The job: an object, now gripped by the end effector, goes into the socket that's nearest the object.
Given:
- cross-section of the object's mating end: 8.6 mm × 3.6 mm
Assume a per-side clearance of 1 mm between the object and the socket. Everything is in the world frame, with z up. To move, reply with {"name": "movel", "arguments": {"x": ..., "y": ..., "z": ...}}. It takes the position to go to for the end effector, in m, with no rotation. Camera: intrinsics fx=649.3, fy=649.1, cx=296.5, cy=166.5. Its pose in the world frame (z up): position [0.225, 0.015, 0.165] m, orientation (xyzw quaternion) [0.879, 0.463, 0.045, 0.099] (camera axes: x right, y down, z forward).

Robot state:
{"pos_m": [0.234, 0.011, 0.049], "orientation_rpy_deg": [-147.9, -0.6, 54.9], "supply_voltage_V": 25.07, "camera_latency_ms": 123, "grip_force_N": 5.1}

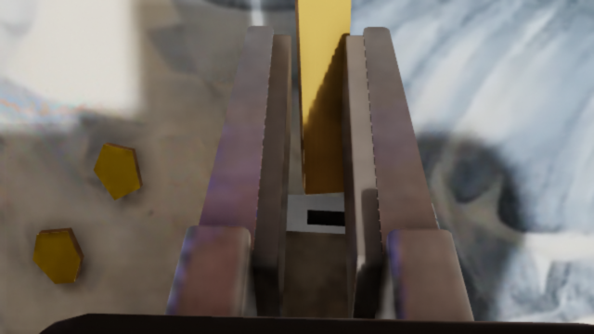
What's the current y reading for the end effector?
0.011 m
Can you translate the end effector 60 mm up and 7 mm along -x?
{"name": "movel", "arguments": {"x": 0.227, "y": 0.011, "z": 0.109}}
